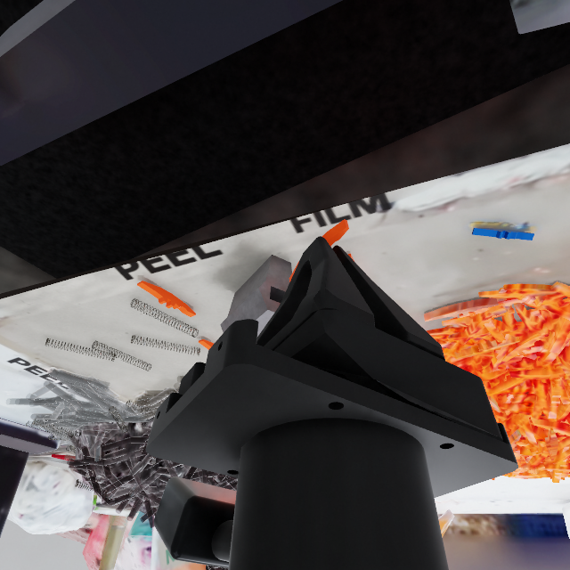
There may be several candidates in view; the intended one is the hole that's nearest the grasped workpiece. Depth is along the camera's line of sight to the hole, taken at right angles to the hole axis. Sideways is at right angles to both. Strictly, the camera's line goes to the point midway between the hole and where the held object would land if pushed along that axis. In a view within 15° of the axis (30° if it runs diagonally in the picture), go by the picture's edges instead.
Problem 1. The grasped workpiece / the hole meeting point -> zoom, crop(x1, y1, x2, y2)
crop(220, 240, 320, 340)
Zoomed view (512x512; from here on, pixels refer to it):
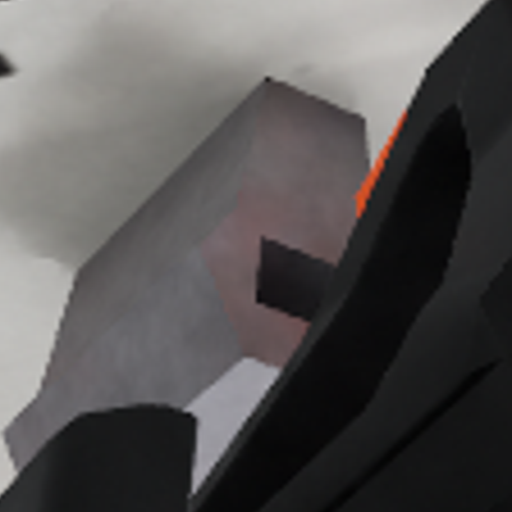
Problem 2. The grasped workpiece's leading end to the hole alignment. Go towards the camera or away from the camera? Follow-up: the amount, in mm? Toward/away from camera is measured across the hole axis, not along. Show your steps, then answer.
Leading end at [362, 219], hole at [305, 286]
Gap along the axis ≈ 17.8 mm
Pushed straight in, it lands at [275, 295]
Its miss has a component of 28.8 px towards the camera
Scale that way ≈ 6.54 px/mm
Offset = 28.8 / 6.54 = 4.4 mm
Final answer: 4.4 mm away
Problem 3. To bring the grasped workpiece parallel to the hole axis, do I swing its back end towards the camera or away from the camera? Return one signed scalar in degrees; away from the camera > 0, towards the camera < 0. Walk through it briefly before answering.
Leading end at [362, 219]
10 mm back along its center line: [416, 164]
If it were straight, that would be at [416, 172]
The difference has a component of 5.6 px away from the camera
At about 6.59 px/mm, that's 5.6 / 6.59 = 0.8 mm
Its back end leans asin(0.8 / 10) = 5° that way, so its leading end points towards the camera
Final answer: -5
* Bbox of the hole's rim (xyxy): [255, 235, 353, 338]
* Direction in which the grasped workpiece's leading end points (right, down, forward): [-0.54, 0.55, 0.64]
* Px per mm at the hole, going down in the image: 8.9
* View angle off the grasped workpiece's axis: 51°
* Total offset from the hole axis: 4.6 mm
